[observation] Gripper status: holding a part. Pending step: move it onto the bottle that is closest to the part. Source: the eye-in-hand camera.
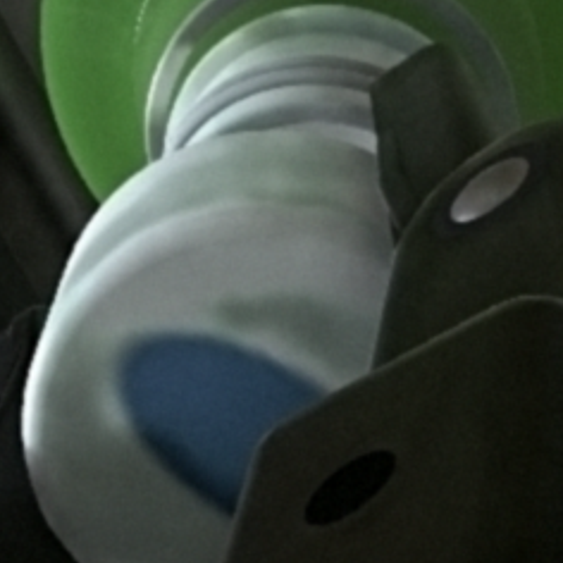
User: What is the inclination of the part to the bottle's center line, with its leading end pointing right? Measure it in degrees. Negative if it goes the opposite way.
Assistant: -2
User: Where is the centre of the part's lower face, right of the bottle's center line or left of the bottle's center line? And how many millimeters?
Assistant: Left, 2.2 mm
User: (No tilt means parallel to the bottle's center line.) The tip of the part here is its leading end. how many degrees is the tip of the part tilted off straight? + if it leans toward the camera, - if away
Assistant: -6°
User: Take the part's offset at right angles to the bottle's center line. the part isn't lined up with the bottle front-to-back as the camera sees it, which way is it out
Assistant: forward, toward the camera
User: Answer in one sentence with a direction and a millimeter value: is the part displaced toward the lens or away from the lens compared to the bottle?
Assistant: It is displaced 1.1 mm toward the lens.
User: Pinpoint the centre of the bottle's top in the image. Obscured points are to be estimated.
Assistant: (316, 257)
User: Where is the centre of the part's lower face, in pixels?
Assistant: (275, 340)
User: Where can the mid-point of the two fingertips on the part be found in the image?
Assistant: (288, 306)
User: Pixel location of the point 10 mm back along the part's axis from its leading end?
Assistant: (270, 400)
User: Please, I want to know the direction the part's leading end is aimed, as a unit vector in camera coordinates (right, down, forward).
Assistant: [-0.01, -0.39, 0.92]
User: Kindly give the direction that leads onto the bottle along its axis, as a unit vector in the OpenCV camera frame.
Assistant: [0.03, -0.47, 0.88]
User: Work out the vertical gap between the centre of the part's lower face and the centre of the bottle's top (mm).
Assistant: 16.7 mm
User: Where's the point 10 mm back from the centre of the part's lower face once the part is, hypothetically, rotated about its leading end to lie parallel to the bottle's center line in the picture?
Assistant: (263, 413)
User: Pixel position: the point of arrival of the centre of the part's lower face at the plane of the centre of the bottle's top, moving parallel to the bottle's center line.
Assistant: (290, 241)
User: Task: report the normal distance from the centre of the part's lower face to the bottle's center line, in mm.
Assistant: 2.4 mm
